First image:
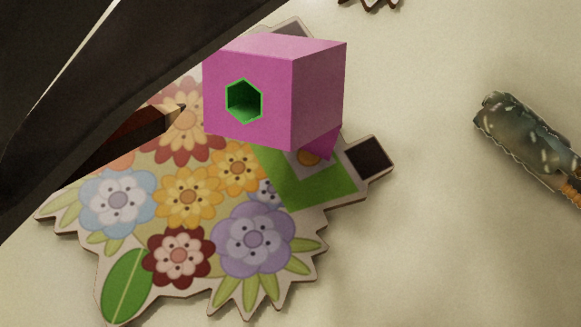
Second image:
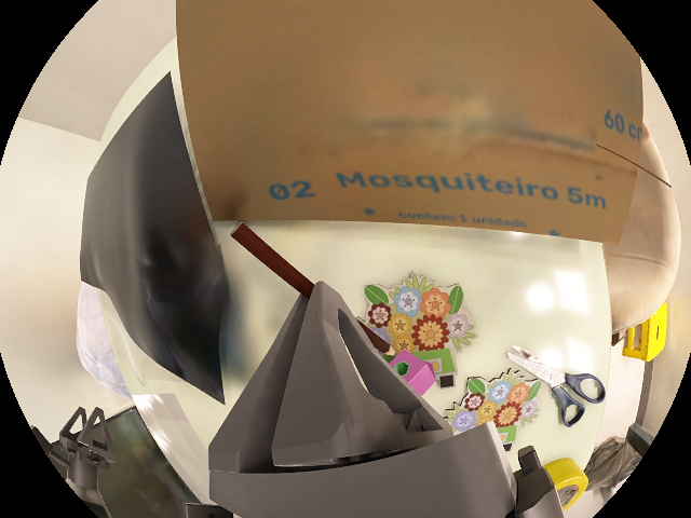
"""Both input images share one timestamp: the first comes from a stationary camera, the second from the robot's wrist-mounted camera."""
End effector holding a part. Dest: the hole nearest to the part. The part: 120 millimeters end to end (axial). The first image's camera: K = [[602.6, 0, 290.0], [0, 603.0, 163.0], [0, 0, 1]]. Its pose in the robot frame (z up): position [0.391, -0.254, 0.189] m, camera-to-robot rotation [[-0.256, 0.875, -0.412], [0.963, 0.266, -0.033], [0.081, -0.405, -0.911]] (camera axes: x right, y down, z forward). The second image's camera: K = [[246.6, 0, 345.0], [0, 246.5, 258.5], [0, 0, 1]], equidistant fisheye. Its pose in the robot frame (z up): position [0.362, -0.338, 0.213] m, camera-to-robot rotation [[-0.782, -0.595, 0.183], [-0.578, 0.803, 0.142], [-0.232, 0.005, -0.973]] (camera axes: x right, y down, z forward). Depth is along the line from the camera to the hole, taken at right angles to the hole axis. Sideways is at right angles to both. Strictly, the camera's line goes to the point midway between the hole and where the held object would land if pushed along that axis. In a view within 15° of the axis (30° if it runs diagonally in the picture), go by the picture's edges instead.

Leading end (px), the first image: [185, 105]
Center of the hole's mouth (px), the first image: [243, 101]
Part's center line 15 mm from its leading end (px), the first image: [150, 122]
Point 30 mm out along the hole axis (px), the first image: [166, 131]
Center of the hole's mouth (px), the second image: [400, 369]
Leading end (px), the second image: [396, 355]
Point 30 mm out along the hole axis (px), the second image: [385, 348]
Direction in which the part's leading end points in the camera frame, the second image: [0.60, 0.61, 0.52]
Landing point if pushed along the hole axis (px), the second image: [406, 369]
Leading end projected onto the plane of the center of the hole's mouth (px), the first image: [236, 87]
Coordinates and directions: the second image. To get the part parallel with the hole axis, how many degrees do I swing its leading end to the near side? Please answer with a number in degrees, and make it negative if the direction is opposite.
3
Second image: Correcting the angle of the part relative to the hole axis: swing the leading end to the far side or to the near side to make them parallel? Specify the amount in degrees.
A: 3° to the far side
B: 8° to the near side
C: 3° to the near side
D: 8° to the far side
C
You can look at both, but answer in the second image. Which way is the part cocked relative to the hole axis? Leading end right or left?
Right
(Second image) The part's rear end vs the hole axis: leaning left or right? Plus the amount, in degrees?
Left, 10°
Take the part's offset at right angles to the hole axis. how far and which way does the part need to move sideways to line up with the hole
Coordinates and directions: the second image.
3 mm left
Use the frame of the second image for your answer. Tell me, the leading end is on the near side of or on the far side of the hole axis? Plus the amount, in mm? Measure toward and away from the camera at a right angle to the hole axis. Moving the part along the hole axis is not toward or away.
Near side, 3 mm
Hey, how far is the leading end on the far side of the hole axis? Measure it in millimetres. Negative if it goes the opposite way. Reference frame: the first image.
1
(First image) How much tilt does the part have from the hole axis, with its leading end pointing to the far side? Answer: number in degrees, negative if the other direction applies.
10
